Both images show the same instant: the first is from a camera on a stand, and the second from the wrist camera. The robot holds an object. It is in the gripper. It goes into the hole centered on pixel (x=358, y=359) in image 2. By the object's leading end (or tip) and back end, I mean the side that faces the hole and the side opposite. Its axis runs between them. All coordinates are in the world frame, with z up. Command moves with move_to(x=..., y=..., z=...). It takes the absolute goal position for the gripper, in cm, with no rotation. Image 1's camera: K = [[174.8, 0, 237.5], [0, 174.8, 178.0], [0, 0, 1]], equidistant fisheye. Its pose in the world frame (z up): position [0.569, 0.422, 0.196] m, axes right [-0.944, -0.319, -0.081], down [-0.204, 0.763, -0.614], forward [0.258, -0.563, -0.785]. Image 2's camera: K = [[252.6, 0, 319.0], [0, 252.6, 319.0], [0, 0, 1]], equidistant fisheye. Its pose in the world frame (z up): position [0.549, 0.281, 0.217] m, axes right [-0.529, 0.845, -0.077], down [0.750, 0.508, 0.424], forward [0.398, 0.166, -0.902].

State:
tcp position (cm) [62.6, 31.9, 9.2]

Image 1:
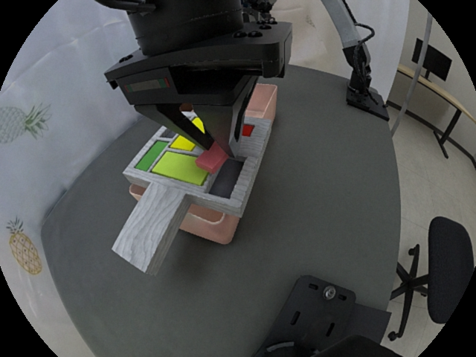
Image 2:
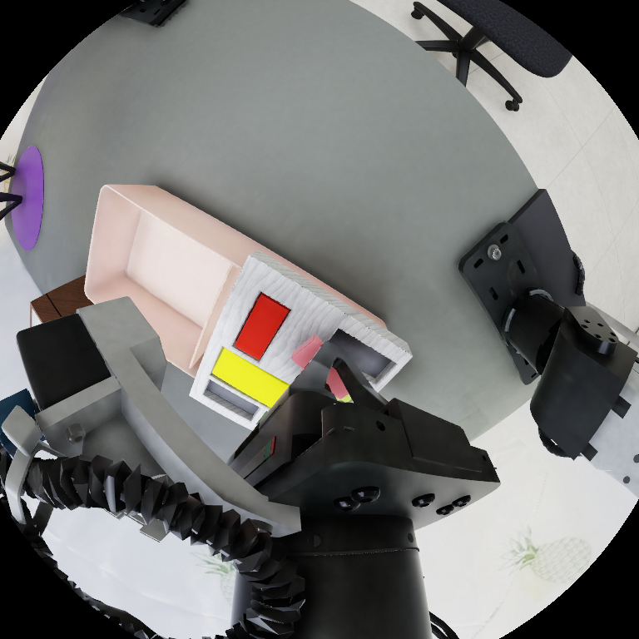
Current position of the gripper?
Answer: [62.6, 31.9, 9.2]

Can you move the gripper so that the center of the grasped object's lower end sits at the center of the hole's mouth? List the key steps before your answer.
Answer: Now at [62.6, 31.9, 9.2]
Move by [-1.1, 1.5, -0.5]
x: 62.6 - 1.1 = 61.5
y: 31.9 + 1.5 = 33.4
z: 9.2 - 0.5 = 8.7
So: move_to(x=61.5, y=33.4, z=8.7)

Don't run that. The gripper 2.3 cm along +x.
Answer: move_to(x=64.9, y=31.9, z=9.2)
